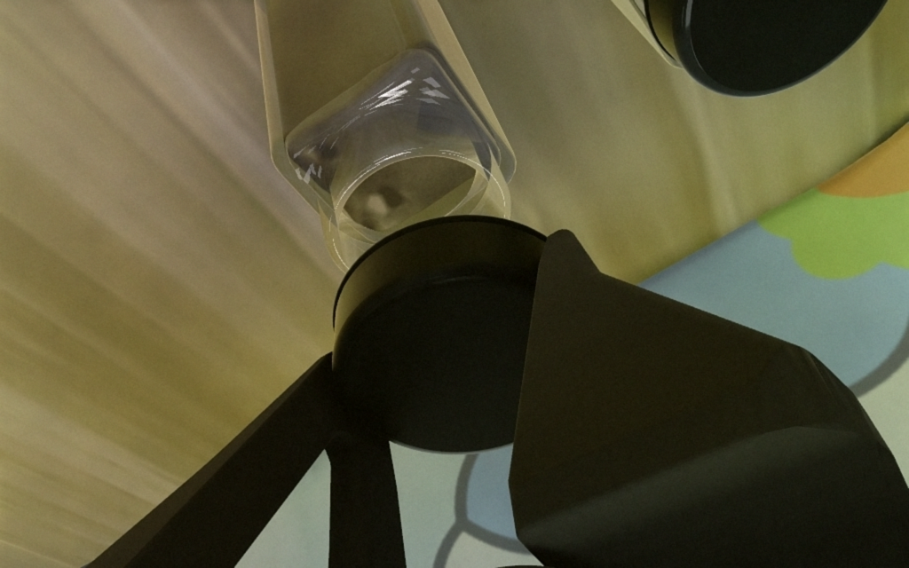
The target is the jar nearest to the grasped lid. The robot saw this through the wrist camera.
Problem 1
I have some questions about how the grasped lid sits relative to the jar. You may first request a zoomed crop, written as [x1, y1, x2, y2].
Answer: [260, 30, 660, 430]
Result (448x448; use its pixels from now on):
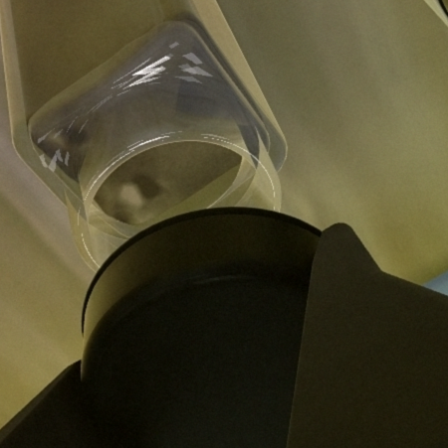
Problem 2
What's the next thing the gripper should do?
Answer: Swing the grasped lid's back end 8° right and 7° away from the camera, pivoting on its leading end. Move the grasped lid 2 mm left. Then guide it straight on.
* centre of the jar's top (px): (179, 219)
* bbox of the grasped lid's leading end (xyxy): [81, 205, 365, 417]
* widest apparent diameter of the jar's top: 215 px
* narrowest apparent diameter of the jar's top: 160 px
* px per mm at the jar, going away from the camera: 4.3
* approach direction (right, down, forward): [-0.23, -0.69, 0.69]
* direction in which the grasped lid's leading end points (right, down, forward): [-0.07, -0.63, 0.77]
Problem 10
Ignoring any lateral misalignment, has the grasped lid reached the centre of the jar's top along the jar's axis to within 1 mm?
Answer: no
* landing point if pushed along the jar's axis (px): (189, 216)
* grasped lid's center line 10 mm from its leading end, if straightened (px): (241, 371)
